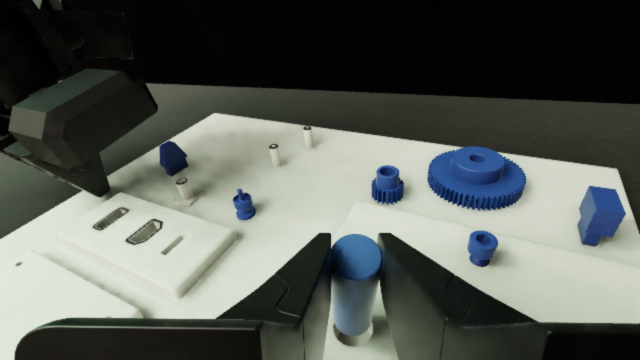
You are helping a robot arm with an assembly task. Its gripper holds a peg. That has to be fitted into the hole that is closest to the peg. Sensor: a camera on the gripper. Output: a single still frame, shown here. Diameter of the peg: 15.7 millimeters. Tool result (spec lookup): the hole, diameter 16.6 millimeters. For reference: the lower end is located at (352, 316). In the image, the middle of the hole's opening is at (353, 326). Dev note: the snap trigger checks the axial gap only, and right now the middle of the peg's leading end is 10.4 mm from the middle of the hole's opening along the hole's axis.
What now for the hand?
Swing the peg's top 3 degrees left and 12 degrees to the far side, pivoting on its lower end. Move the peg 1.5 mm to the far side. Then guide it straight in.
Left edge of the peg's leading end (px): (332, 316)
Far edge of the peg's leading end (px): (351, 297)
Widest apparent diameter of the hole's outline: 39 px
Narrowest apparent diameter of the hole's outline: 37 px
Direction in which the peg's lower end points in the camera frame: [0.05, 0.68, 0.73]
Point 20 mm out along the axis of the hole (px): (350, 298)
